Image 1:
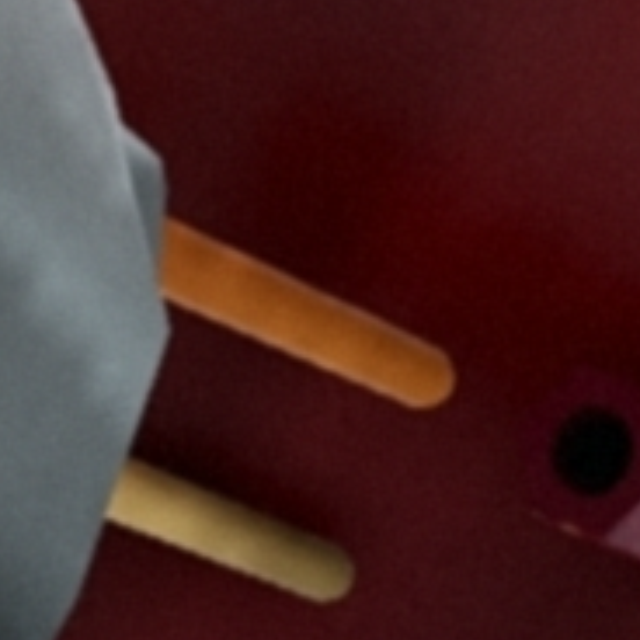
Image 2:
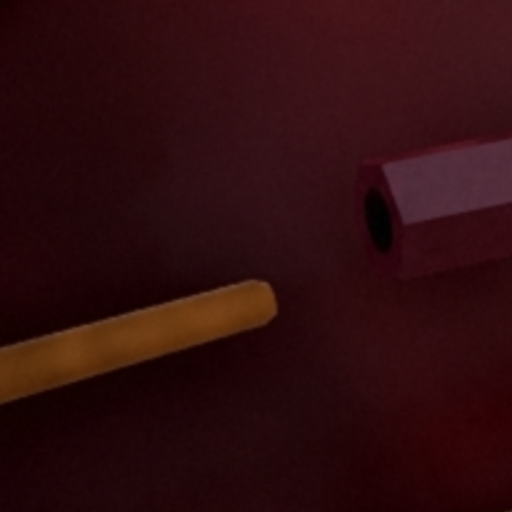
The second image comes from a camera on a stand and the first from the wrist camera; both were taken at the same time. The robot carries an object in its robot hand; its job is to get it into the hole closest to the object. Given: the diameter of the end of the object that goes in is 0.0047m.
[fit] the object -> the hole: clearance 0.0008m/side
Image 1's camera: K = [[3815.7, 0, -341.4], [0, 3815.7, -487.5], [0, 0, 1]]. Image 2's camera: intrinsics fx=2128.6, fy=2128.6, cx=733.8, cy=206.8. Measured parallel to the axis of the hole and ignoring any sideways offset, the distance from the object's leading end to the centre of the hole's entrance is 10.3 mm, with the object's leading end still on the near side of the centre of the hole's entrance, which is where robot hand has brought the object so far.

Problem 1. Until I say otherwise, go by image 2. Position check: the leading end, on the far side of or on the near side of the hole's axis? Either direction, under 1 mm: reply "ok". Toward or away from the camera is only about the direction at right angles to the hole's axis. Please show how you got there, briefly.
Image 2: leading end at [270, 298], hole at [378, 220]
Image 1: leading end at [436, 381], hole at [591, 450]
Let g be the gap along the axis, d the offset away from image 2's camera, and s the offset downward in image 2
s ≈ 5.0 mm
In image 2 it looks 11.1 mm out along the axis: 0.93 g + 0.36 d = 11.1
In image 1 it looks 0.2 mm across the axis (down is positive): -0.74 d + 0.68 s = 0.2
Solving: g = 10.3 mm, d = 4.3 mm
So: far side
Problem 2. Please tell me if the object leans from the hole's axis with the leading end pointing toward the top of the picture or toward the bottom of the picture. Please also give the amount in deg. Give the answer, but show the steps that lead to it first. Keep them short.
Leading end at [270, 298]
20 mm back along its center line: [55, 360]
If it were straight, that would be at [54, 346]
The difference has a component of 13.4 px toward the bottom of the picture
At about 11.33 px/mm, that's 13.4 / 11.33 = 1.2 mm
Its rear end leans asin(1.2 / 20) = 3° that way, so its leading end points toward the top of the picture
So: up, 3°
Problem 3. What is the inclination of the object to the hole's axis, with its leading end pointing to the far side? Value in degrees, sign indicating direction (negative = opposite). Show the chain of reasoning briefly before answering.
Leading end at [270, 298]
20 mm back along its center line: [55, 360]
If it were straight, that would be at [54, 346]
The difference has a component of 2.9 px to the far side
At about 2.52 px/mm, that's 2.9 / 2.52 = 1.2 mm
Its rear end leans asin(1.2 / 20) = 3° that way, so its leading end points to the near side
So: -3
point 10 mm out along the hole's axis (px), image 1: [513, 414]
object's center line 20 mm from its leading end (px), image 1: [249, 295]
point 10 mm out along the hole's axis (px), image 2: [276, 242]
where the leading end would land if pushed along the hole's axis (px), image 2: [373, 275]
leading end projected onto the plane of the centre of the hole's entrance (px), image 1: [517, 419]
